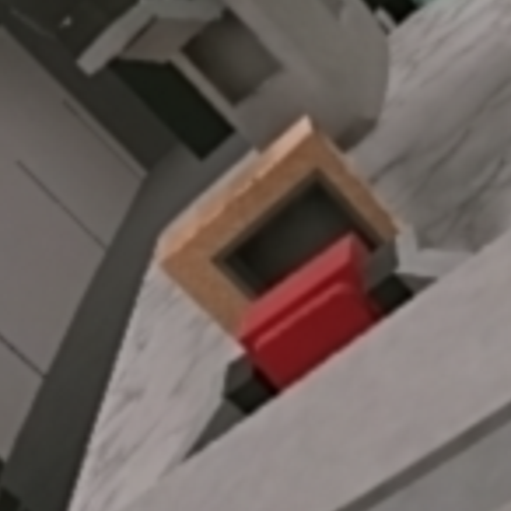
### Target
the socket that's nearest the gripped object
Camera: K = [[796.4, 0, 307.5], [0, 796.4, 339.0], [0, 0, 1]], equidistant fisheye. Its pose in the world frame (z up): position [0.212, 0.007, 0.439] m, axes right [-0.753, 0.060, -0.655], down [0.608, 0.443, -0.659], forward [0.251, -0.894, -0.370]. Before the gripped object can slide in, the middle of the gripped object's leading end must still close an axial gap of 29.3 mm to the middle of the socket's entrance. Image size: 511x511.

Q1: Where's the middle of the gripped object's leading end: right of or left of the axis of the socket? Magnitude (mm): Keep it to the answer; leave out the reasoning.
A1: right, 4.9 mm

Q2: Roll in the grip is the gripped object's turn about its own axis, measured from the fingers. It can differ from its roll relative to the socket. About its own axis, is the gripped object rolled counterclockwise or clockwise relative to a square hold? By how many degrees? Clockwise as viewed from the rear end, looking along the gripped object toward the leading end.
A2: clockwise, 2 degrees

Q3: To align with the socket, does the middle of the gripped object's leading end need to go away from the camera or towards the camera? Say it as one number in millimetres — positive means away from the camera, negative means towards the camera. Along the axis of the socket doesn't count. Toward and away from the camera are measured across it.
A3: -4.2

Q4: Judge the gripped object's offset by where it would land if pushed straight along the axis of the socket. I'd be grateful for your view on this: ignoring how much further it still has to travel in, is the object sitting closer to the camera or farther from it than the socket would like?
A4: farther

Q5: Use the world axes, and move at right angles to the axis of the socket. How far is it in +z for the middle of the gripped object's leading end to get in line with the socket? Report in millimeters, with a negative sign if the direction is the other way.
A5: 6.0

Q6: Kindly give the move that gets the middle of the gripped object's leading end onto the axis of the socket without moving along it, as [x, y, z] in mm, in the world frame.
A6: [2.1, 0.0, 6.0]

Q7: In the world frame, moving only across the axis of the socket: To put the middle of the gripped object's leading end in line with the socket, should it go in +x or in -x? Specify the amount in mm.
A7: +x, 2.1 mm

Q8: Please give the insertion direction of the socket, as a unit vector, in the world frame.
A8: [0.00, -1.00, 0.00]

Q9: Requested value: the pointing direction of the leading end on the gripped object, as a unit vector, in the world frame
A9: [-0.12, -0.99, -0.10]

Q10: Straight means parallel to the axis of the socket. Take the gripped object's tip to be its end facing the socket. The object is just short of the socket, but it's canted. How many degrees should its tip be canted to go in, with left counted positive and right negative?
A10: +9°

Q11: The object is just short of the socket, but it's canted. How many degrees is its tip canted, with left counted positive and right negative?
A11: -9°
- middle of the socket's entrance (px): (310, 264)
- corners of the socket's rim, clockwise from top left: (221, 260), (316, 178), (397, 268), (304, 343)
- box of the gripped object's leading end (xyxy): [249, 231, 432, 398]
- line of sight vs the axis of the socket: 21 degrees
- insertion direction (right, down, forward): [-0.06, -0.44, 0.89]
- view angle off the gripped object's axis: 25 degrees
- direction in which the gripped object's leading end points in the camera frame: [0.10, -0.44, 0.89]
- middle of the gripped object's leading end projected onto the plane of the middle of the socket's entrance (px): (330, 274)
